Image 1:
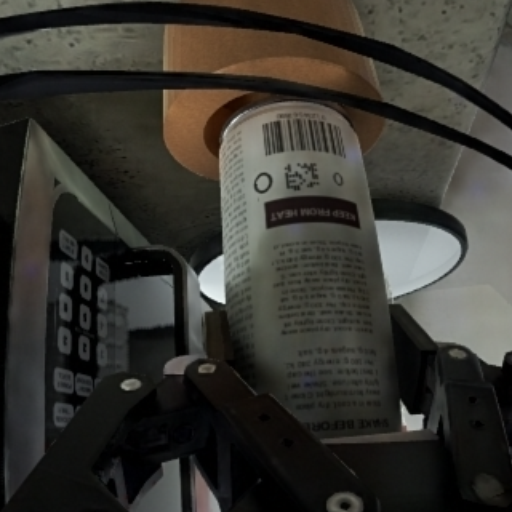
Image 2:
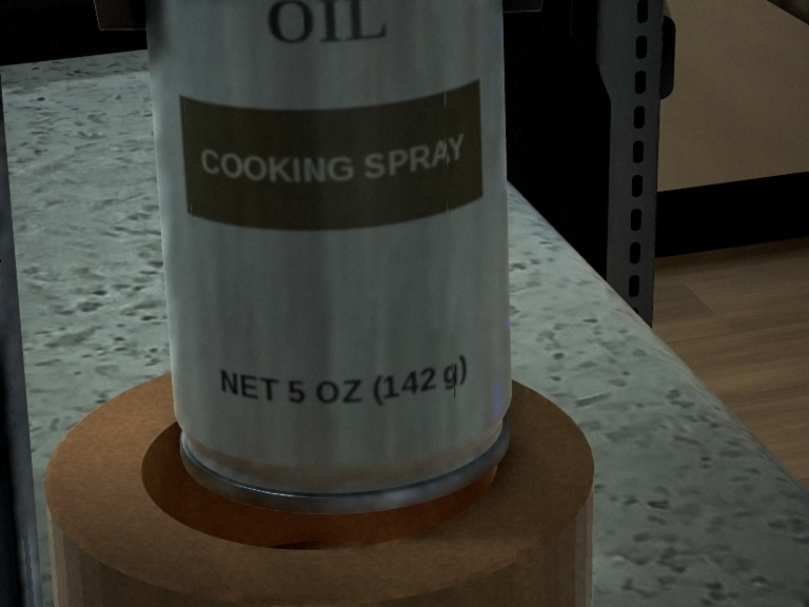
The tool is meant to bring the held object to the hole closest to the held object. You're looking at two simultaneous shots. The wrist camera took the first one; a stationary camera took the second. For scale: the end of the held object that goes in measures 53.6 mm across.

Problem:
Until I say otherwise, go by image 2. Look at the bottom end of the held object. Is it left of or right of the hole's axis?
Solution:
Right
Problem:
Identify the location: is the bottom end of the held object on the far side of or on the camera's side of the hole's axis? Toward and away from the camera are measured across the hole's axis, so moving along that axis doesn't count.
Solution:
Far side
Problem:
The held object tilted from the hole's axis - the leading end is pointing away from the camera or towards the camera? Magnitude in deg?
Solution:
Towards, 3°
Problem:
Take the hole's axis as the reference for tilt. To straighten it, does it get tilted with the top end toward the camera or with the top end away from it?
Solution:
Top toward
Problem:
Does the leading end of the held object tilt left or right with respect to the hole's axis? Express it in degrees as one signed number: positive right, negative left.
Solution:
+1
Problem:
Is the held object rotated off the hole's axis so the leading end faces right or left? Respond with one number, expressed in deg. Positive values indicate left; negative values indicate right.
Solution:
-1
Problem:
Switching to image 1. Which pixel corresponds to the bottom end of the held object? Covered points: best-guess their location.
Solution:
(287, 137)
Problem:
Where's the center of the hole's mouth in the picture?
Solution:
(275, 133)
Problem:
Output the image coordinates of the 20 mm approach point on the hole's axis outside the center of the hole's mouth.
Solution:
(281, 177)
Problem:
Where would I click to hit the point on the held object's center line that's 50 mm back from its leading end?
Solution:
(301, 253)
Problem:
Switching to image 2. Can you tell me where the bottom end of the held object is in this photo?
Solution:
(345, 444)
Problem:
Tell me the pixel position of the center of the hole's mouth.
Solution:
(319, 461)
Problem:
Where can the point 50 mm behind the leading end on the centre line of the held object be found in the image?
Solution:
(330, 145)
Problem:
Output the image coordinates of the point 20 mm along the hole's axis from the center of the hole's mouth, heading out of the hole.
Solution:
(315, 348)
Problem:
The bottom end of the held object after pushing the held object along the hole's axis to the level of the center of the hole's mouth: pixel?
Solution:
(345, 458)
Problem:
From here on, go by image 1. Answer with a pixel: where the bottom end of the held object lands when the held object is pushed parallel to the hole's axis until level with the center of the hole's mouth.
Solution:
(286, 132)
